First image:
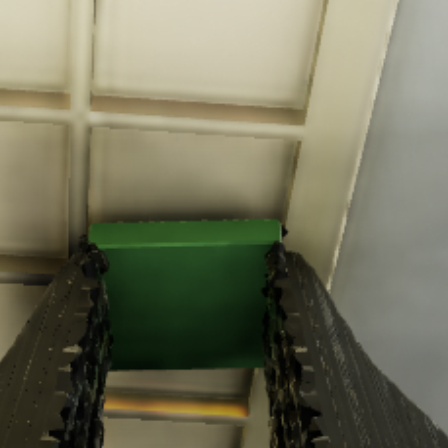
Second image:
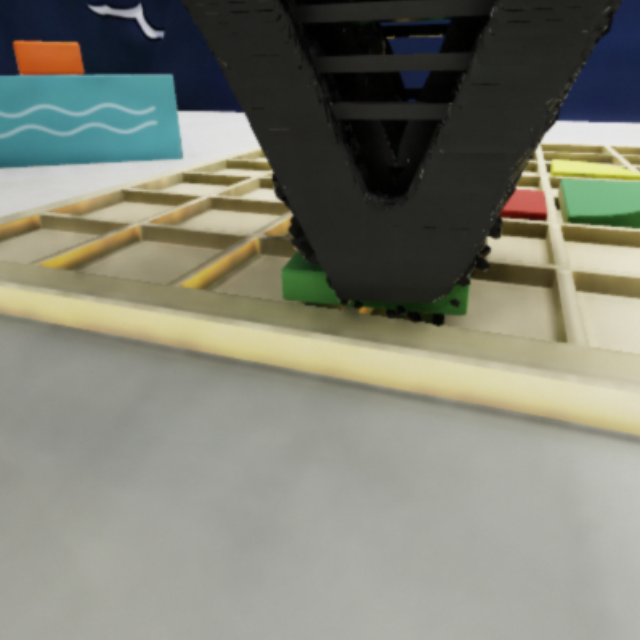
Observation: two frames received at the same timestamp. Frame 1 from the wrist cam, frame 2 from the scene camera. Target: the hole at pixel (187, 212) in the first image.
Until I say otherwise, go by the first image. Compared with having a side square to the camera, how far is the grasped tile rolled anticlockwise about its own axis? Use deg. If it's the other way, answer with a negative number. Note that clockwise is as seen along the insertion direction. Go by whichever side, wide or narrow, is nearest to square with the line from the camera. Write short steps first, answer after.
Across its leading end, its midline runs from (96, 288) to (278, 284)
Square to the camera, that would run from (96, 286) to (278, 286)
So it's rolled about 2° anticlockwise
Answer: +2
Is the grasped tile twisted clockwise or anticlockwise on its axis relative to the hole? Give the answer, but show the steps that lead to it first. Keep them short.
Across its leading end, its midline runs from (96, 288) to (278, 284)
Matched to the hole, that would run from (96, 281) to (277, 291)
So it's rolled about 6° anticlockwise
Answer: Anticlockwise
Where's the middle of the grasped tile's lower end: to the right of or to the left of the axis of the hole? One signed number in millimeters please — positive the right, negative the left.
+0.4
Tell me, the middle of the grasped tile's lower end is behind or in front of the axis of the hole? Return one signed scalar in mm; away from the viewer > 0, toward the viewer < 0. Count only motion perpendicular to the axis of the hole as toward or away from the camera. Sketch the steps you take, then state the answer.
The first image: leading end at (187, 286), hole at (187, 212)
The second image: leading end at (384, 273), hole at (466, 289)
Let g be the gap along the axis, d the offset away from the first image's camera, and s the offset to the right in the first image
s ≈ 0.4 mm
In the first image it looks 10.5 mm out along the axis: 0.67 g + 0.74 d = 10.5
In the second image it looks 1.2 mm out along the axis: 0.93 g - 0.38 s = 1.2
Solving: g = 1.5 mm, d = 12.9 mm
Answer: +12.9
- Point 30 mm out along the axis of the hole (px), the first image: (181, 381)
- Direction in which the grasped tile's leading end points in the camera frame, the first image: [0.00, -0.73, 0.68]
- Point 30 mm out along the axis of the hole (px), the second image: (486, 80)
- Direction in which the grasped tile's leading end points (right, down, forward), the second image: [0.02, 0.92, 0.40]
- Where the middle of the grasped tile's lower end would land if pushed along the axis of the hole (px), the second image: (383, 281)
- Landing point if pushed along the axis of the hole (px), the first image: (187, 279)
